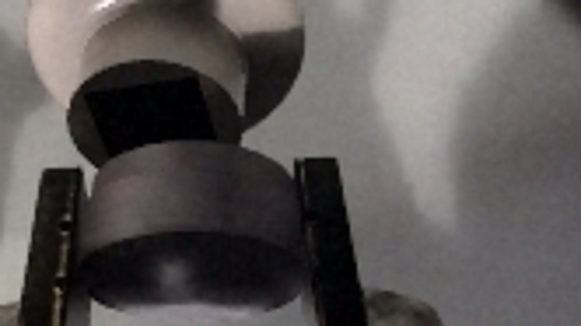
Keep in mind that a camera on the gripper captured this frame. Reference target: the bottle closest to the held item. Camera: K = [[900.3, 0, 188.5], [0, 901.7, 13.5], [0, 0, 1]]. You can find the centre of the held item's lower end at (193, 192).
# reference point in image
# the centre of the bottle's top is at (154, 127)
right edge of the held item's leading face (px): (293, 196)
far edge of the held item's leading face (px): (185, 236)
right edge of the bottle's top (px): (243, 136)
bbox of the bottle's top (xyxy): [67, 60, 242, 187]
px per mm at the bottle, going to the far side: 4.0
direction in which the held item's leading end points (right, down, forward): [0.01, -0.78, 0.62]
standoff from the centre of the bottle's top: 0.8 cm
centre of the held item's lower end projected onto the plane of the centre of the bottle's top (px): (195, 160)
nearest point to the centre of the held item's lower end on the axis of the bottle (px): (150, 159)
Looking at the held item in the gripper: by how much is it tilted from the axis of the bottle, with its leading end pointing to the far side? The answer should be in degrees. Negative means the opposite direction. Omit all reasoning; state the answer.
-14
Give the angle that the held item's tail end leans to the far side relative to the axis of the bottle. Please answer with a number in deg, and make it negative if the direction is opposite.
14
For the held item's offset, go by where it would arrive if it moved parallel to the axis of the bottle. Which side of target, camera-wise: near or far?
Far.
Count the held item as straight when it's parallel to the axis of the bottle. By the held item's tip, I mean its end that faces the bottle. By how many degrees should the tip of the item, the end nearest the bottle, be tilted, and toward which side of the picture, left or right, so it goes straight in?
4° to the right
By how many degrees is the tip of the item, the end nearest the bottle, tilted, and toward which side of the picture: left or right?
4° to the left
